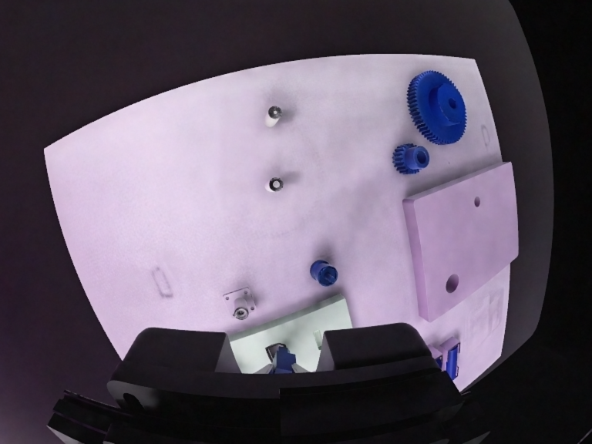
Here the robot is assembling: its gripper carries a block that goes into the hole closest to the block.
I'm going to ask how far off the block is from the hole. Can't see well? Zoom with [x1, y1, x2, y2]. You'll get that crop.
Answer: [230, 290, 330, 390]
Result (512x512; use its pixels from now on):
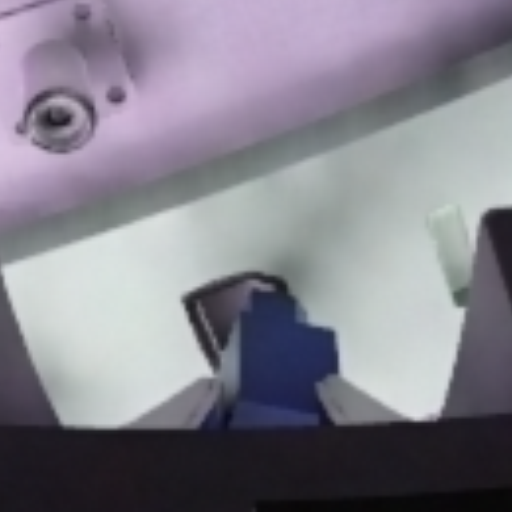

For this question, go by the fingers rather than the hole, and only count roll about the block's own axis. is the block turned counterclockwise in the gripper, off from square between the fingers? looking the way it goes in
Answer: no

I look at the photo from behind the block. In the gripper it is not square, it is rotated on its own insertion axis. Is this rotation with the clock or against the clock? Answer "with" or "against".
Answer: with

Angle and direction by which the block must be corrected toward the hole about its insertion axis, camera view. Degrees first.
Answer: 33° counterclockwise

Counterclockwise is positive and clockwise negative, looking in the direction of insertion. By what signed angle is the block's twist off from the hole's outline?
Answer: -33°

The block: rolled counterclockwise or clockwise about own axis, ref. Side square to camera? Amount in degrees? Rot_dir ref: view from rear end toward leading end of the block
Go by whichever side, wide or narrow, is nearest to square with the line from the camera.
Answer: 16 degrees clockwise

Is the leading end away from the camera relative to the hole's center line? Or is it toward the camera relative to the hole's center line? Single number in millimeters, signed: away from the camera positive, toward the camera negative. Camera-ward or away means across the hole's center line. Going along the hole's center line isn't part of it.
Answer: -3

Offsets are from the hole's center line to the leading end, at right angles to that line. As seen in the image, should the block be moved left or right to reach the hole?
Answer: Left

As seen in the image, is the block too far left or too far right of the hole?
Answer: Too far right

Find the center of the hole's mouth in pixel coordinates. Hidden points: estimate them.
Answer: (254, 341)

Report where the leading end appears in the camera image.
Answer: (264, 343)

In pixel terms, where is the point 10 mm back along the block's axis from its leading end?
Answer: (265, 390)

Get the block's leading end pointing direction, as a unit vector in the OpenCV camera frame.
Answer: [-0.06, -0.13, 0.99]

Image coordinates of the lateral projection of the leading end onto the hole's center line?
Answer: (262, 362)

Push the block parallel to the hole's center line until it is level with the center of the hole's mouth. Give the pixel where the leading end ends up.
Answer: (256, 322)
